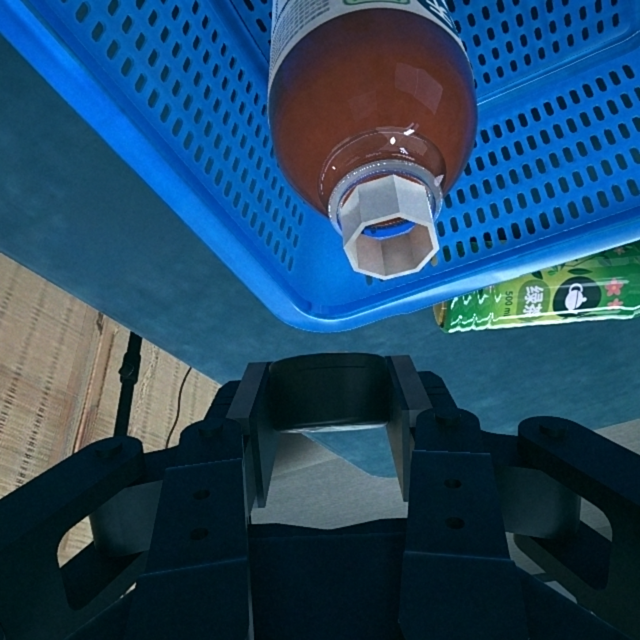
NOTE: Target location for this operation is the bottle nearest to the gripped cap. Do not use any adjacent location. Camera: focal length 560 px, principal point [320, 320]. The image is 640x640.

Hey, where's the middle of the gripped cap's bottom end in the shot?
[327, 362]

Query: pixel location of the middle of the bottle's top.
[391, 248]

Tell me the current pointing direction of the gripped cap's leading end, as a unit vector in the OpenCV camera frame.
[-0.05, -0.97, 0.24]

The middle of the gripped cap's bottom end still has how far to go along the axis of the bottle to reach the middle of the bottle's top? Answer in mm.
24 mm

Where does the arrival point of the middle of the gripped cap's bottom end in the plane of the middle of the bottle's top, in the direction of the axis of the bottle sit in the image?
[323, 291]

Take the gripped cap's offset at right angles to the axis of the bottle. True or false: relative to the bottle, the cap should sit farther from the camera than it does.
False

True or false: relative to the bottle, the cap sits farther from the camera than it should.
True

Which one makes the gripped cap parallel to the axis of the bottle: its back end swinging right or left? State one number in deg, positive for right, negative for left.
2

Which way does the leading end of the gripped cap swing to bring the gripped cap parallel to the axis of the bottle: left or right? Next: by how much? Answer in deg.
2° left

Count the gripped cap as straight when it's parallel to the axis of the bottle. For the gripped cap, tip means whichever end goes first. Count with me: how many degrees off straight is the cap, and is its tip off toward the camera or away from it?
22 degrees, toward the camera.

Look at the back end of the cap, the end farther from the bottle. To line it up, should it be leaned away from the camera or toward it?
Toward it
